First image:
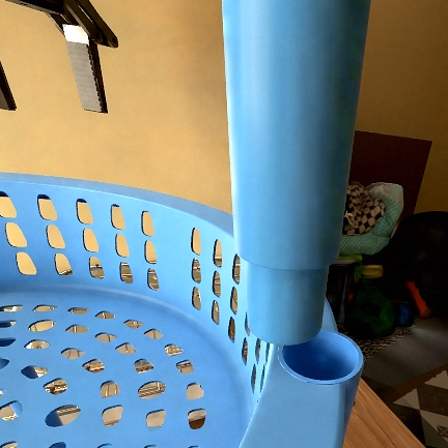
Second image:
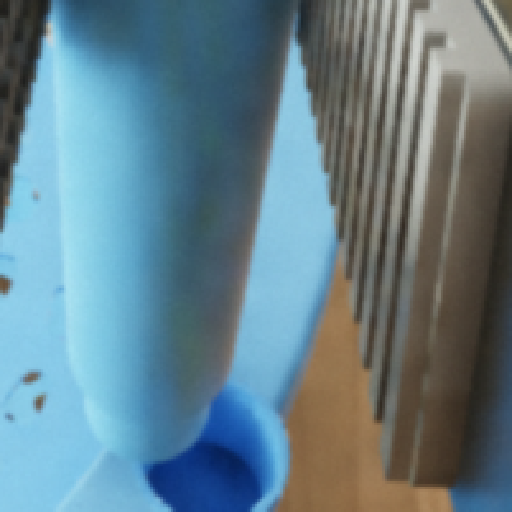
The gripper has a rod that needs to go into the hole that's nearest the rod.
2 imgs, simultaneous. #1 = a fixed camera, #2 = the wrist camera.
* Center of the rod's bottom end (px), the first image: (285, 324)
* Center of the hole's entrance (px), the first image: (321, 353)
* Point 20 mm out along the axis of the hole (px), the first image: (330, 285)
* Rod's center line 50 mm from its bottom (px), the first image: (295, 57)
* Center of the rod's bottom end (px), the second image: (147, 402)
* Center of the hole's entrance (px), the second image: (210, 450)
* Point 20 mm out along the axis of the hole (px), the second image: (217, 401)
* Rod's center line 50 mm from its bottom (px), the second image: (159, 220)
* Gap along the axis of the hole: 9.4 mm
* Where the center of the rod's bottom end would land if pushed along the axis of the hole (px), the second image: (146, 425)
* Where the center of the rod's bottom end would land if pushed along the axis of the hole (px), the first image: (283, 355)
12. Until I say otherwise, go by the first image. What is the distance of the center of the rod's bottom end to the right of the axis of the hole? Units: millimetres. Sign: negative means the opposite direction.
-9.5
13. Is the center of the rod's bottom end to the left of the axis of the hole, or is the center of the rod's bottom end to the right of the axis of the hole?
Left
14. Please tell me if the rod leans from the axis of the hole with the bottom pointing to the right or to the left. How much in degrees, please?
Right, 1 degree
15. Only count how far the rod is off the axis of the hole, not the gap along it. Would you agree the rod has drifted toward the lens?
Yes
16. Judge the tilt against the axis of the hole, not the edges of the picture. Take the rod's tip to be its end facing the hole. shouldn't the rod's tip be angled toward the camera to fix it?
no
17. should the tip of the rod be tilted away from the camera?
yes
